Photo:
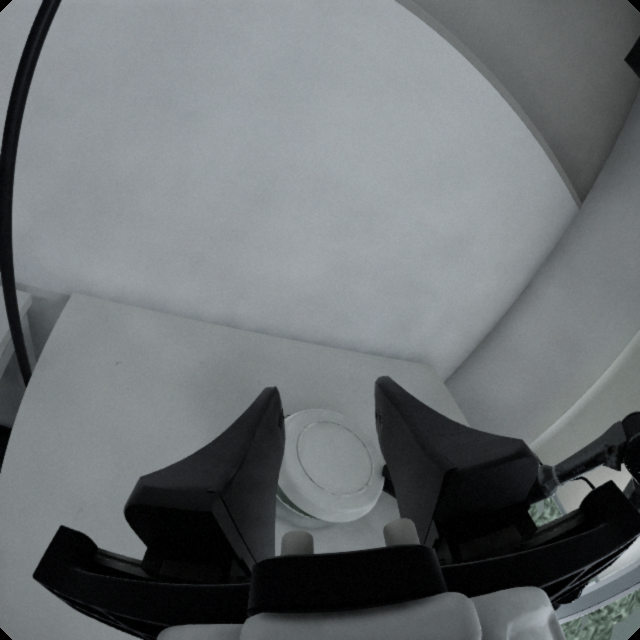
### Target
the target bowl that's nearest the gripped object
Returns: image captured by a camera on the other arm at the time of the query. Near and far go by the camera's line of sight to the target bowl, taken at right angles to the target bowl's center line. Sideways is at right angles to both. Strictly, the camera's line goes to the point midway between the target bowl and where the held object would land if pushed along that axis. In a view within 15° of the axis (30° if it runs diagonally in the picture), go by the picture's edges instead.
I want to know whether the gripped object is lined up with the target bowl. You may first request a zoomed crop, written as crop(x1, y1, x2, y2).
crop(200, 380, 430, 610)
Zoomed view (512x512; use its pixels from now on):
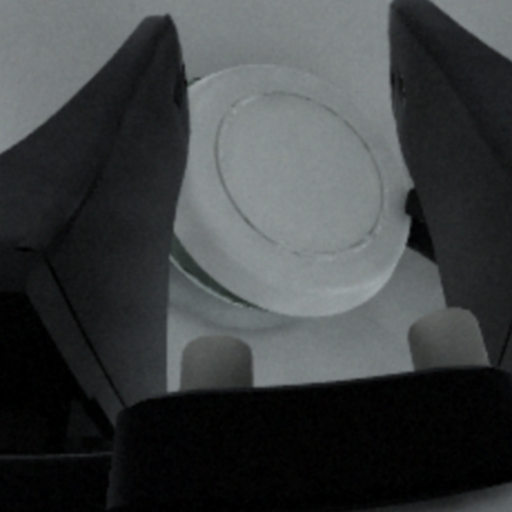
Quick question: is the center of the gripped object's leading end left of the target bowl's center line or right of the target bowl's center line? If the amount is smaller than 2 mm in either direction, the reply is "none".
Right
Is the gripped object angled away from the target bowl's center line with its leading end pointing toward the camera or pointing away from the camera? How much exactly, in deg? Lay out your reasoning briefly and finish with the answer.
Leading end at (288, 184)
20 mm back along its center line: (304, 170)
If it were straight, that would be at (303, 170)
The difference has a component of 0.4 px away from the camera
At about 1.17 px/mm, that's 0.4 / 1.17 = 0.3 mm
Its tail end leans asin(0.3 / 20) = 1° that way, so its leading end points toward the camera
Final answer: Toward, 1 degree
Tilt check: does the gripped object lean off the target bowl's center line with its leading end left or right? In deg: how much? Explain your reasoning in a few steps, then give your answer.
Leading end at (288, 184)
20 mm back along its center line: (304, 170)
If it were straight, that would be at (303, 170)
The difference has a component of 0.4 px right
At about 1.56 px/mm, that's 0.4 / 1.56 = 0.3 mm
Its tail end leans asin(0.3 / 20) = 1° that way, so its leading end points left
Final answer: Left, 1 degree
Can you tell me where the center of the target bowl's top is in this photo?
(267, 184)
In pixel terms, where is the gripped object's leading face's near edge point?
(198, 265)
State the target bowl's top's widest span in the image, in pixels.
272 px
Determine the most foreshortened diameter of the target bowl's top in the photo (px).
212 px
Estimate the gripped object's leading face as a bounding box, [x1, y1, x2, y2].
[154, 70, 403, 316]
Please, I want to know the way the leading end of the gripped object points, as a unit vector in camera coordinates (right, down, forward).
[-0.47, 0.74, 0.49]
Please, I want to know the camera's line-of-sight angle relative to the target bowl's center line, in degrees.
39 degrees
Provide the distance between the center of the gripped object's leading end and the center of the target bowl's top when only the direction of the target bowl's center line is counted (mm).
16.7 mm
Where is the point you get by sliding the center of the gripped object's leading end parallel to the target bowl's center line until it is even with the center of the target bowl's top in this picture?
(276, 195)
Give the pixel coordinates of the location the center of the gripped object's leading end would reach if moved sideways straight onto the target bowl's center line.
(279, 173)
